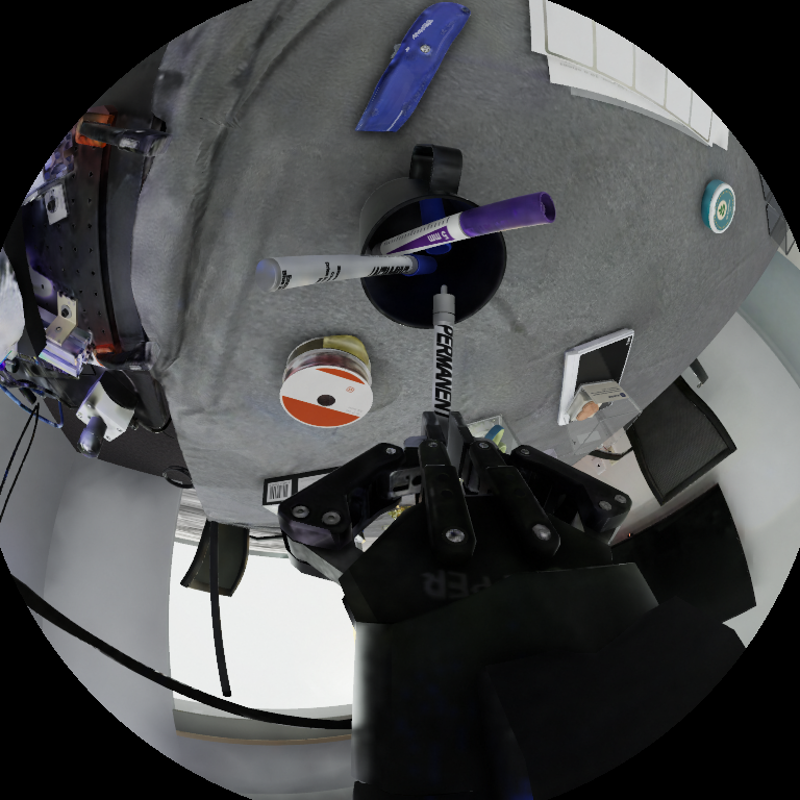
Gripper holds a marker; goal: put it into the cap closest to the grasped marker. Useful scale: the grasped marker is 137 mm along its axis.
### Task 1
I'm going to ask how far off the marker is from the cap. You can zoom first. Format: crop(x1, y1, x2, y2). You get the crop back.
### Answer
crop(370, 210, 520, 360)
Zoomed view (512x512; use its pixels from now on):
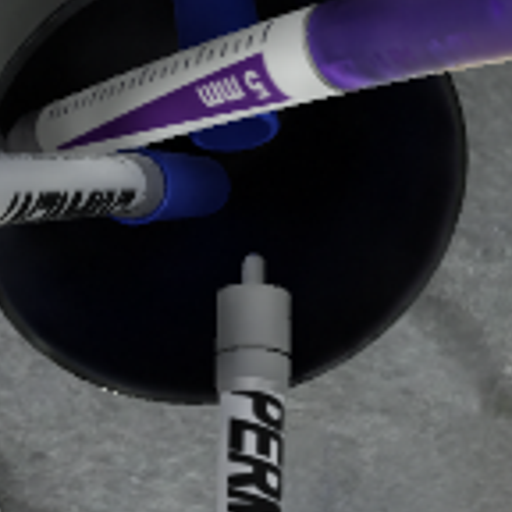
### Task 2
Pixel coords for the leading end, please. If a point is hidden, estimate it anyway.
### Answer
(253, 254)
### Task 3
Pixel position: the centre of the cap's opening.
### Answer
(234, 132)
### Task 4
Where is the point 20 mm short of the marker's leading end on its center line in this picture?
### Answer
(252, 360)
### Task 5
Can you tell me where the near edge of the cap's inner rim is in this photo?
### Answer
(231, 114)
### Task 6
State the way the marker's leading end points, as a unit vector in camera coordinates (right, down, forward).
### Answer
[0.04, -1.00, -0.03]
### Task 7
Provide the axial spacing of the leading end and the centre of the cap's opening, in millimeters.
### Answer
26 mm
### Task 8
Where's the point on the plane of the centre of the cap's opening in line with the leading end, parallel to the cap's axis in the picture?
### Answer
(235, 128)
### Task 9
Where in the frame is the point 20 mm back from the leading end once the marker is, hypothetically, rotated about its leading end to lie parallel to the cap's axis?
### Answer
(267, 360)
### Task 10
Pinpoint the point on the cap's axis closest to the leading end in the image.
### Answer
(252, 257)
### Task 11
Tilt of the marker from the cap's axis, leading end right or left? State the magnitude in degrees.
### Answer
Right, 7°
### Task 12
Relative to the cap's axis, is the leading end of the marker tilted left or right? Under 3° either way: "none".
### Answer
Right
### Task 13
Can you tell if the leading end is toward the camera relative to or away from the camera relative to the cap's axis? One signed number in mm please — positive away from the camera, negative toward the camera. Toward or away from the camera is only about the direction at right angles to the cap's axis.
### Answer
-2
